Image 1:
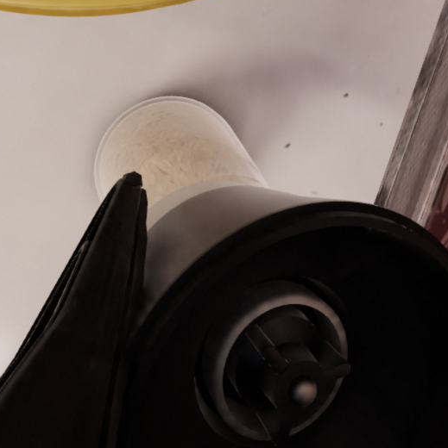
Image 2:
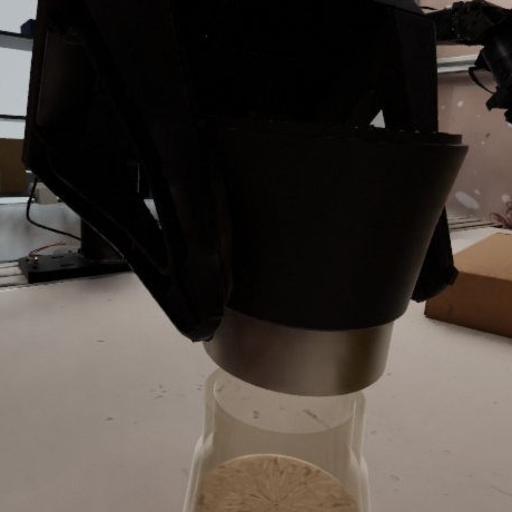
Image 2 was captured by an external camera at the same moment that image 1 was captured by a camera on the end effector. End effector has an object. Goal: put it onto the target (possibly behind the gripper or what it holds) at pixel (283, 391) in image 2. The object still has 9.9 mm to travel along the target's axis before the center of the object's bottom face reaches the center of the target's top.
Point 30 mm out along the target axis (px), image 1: [265, 304]
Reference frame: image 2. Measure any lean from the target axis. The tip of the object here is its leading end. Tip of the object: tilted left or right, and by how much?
Left by 3°
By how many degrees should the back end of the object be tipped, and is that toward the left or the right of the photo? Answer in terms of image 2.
3°, toward the left.
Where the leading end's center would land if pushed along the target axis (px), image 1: [201, 256]
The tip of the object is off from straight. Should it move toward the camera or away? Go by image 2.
toward
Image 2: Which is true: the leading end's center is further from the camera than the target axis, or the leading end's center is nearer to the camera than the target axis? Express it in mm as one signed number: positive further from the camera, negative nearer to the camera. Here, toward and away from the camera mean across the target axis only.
6.7
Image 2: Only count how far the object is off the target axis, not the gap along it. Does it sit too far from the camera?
Yes.
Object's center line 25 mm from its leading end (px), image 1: [247, 321]
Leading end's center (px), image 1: [210, 273]
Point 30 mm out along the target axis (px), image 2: [290, 275]
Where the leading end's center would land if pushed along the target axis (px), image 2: [289, 379]
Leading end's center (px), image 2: [291, 343]
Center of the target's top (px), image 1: [224, 246]
